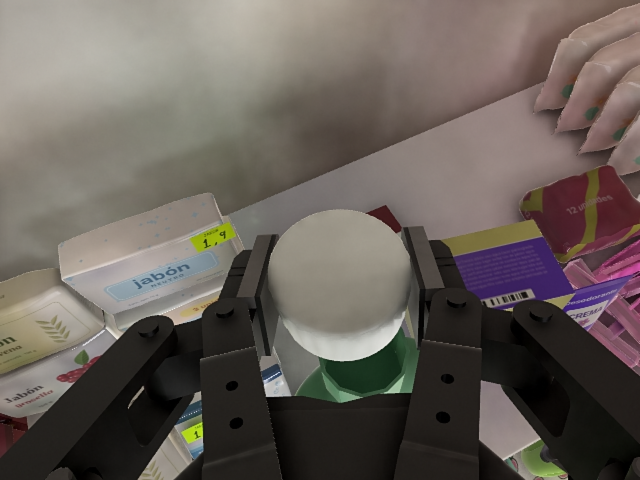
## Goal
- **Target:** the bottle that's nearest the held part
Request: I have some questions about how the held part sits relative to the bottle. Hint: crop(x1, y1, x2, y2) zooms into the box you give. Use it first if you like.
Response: crop(250, 230, 480, 460)
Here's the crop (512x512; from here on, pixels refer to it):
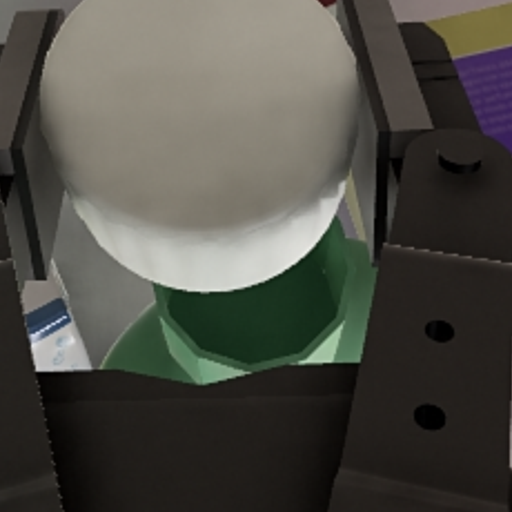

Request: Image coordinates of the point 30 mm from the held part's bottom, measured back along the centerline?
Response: [200, 95]

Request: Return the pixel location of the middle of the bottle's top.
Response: [251, 267]

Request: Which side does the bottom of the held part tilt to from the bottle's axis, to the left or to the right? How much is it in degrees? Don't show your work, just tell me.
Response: 0 degrees

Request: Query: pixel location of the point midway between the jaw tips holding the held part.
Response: [202, 69]

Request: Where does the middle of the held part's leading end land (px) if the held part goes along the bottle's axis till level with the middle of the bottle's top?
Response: [214, 232]

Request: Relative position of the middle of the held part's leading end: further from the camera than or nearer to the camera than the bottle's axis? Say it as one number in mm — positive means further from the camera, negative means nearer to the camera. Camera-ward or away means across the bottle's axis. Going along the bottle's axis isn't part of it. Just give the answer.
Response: 6.9

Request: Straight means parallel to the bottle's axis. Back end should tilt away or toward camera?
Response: away

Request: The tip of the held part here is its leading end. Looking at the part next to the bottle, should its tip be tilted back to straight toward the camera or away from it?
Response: Its tip should be tilted back toward the camera.

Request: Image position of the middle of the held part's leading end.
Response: [206, 161]

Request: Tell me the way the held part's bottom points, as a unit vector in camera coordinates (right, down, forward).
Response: [0.08, 0.41, 0.91]

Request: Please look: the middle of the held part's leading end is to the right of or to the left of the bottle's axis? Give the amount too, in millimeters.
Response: left, 6.5 mm
